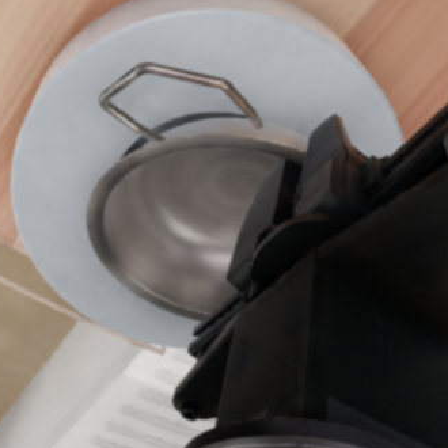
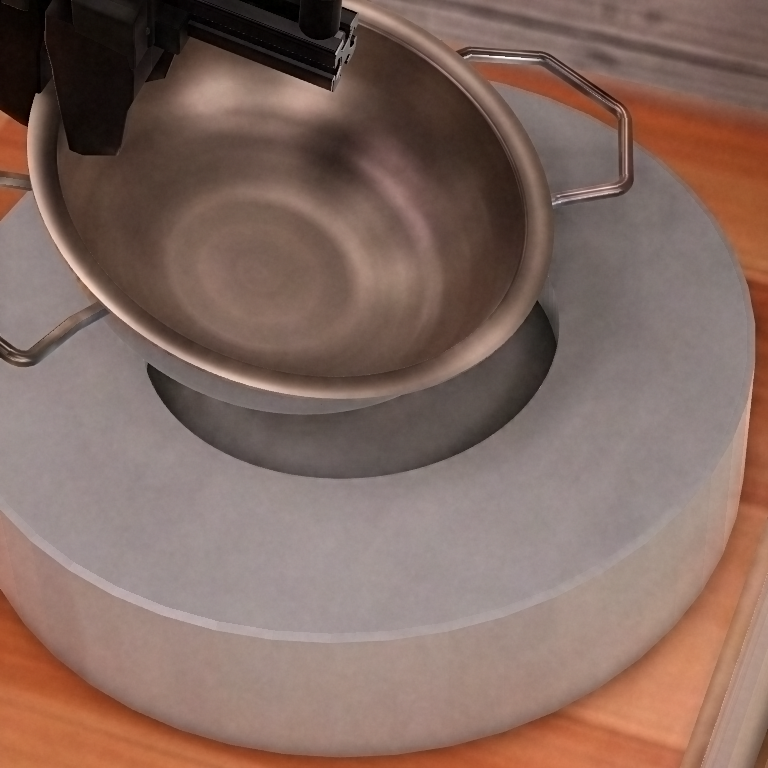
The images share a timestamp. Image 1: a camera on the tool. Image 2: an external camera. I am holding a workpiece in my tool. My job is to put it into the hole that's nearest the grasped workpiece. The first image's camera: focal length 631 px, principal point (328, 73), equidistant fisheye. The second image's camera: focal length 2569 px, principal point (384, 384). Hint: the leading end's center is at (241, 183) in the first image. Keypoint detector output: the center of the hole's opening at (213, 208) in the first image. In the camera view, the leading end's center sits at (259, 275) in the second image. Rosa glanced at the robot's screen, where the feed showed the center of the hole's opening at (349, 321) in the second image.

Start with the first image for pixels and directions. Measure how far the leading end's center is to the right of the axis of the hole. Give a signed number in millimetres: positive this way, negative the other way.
11.7

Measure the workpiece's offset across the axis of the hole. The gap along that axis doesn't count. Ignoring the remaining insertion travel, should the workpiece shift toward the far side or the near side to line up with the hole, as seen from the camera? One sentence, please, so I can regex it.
It should shift toward the far side.

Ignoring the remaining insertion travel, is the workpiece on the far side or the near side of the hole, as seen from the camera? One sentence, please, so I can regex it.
It is on the near side.

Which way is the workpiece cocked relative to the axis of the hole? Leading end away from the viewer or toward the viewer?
toward

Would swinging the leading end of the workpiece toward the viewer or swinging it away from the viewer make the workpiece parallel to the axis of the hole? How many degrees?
away, 13 deg
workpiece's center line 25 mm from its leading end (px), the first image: (235, 238)
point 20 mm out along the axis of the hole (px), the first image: (218, 240)
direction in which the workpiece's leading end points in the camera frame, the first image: [-0.02, -0.58, 0.81]
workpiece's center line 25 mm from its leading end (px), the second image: (291, 190)
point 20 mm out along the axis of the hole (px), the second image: (344, 242)
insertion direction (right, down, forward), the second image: [0.03, 0.69, 0.72]
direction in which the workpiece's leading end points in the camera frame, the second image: [-0.26, 0.57, 0.78]
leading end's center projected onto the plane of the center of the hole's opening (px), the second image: (262, 302)
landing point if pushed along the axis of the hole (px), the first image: (239, 173)
